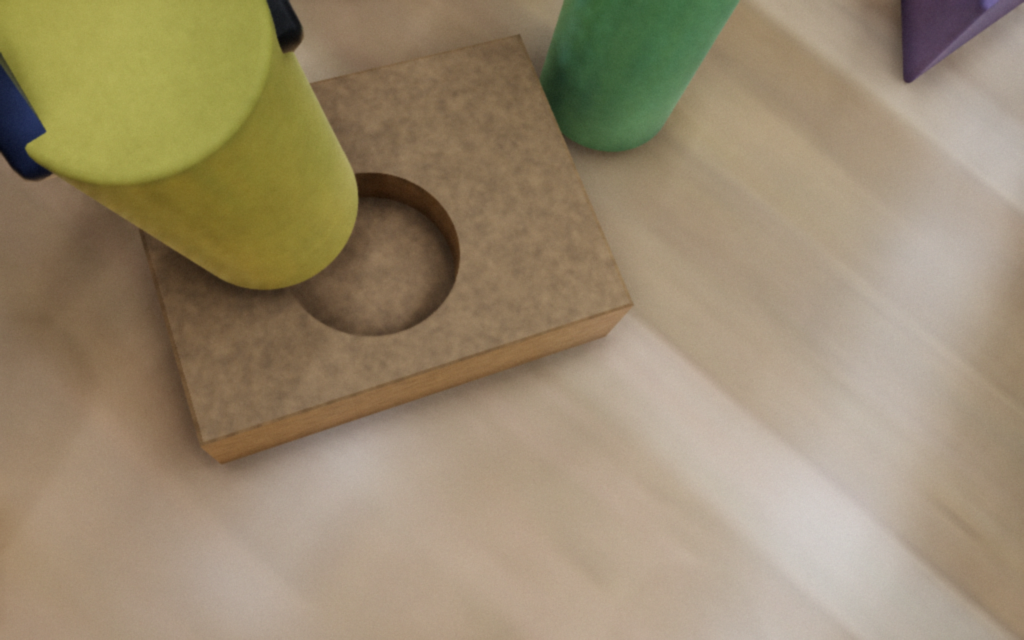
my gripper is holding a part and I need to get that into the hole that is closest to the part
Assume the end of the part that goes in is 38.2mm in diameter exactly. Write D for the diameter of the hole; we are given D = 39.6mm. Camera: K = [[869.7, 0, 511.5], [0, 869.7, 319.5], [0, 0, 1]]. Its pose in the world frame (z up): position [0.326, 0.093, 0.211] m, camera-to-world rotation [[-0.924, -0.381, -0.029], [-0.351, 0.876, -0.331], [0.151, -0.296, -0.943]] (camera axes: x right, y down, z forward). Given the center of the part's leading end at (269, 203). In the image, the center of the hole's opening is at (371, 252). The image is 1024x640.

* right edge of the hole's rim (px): (458, 241)
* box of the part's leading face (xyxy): [180, 119, 358, 290]
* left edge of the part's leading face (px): (180, 217)
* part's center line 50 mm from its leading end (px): (185, 112)
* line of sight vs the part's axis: 22 deg
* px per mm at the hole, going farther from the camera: 4.2
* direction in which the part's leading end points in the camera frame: [-0.01, 0.15, 0.99]
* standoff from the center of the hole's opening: 8.2 mm
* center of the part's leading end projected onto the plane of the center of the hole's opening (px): (273, 219)

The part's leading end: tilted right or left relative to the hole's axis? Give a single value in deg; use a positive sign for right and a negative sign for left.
+9

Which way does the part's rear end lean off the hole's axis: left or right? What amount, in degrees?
left, 9 deg

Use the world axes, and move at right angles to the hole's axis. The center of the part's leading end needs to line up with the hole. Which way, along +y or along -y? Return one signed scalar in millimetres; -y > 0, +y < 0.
+1.7

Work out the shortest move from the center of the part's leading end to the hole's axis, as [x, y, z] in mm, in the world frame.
[-22.8, -1.7, 0.0]

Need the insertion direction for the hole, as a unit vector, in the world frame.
[0.00, 0.00, -1.00]

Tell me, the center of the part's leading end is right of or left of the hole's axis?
left

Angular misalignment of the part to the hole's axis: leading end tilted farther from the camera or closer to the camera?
farther

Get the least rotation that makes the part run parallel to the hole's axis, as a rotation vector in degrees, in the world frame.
[11, -4, 0]

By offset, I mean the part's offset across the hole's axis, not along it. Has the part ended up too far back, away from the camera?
Yes

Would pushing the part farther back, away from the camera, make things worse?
Yes
